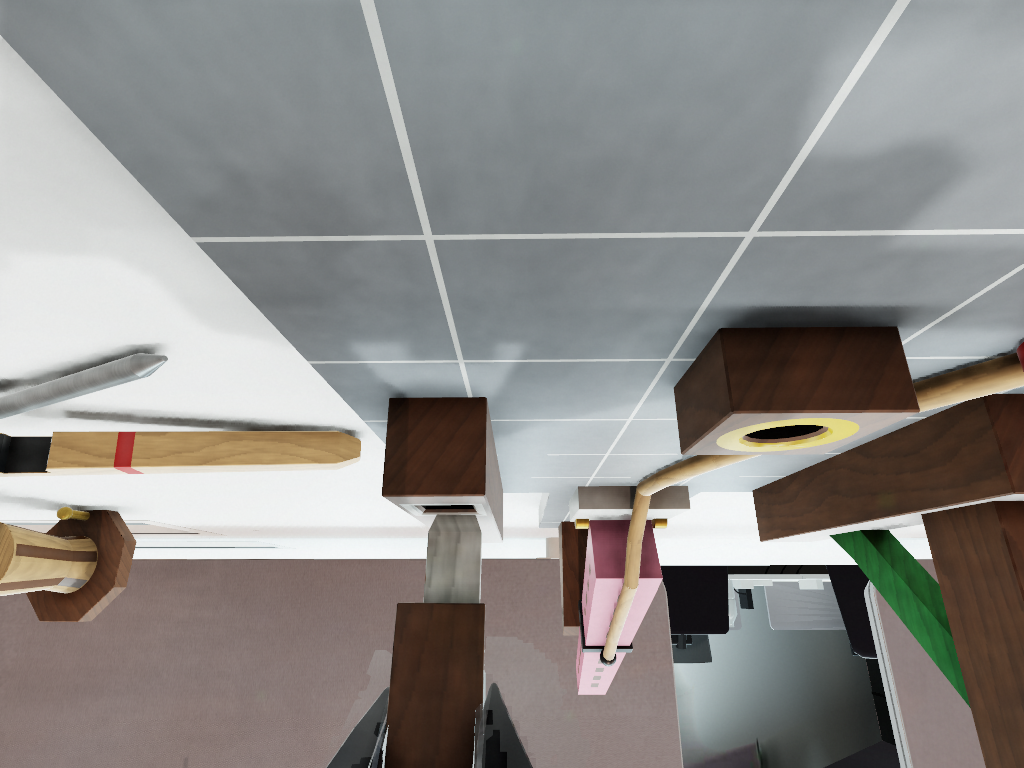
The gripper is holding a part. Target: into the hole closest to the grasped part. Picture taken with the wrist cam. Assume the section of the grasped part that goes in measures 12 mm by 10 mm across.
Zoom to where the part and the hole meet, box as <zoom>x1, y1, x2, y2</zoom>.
<zoom>270, 370, 640, 740</zoom>
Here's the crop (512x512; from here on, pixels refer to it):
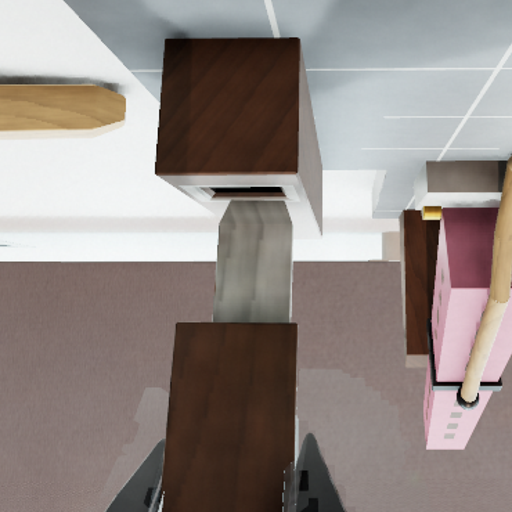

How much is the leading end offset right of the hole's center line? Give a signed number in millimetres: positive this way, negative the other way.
2

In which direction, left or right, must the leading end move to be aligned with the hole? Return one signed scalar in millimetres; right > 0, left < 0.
-2

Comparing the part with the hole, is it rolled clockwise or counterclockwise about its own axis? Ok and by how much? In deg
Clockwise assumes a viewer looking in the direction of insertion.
clockwise, 3°

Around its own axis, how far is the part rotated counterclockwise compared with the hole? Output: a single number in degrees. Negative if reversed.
-3

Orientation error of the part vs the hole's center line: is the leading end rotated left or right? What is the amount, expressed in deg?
right, 1°

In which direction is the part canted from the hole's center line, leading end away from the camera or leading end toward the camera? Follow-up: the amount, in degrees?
away, 5°

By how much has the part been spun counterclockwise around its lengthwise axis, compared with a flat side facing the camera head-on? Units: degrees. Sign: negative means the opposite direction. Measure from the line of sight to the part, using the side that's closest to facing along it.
3

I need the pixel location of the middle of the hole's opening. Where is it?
[243, 193]

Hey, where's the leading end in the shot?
[259, 207]

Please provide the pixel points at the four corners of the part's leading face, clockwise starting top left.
[226, 198], [288, 200], [289, 215], [232, 214]

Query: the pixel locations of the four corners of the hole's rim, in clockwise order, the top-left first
[196, 187], [278, 187], [285, 199], [212, 199]

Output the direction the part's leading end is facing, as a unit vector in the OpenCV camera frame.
[0.01, -0.90, 0.43]

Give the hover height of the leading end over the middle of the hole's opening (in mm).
2 mm

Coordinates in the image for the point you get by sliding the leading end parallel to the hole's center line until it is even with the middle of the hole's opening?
[259, 192]

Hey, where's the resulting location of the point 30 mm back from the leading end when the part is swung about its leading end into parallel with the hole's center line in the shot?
[251, 443]
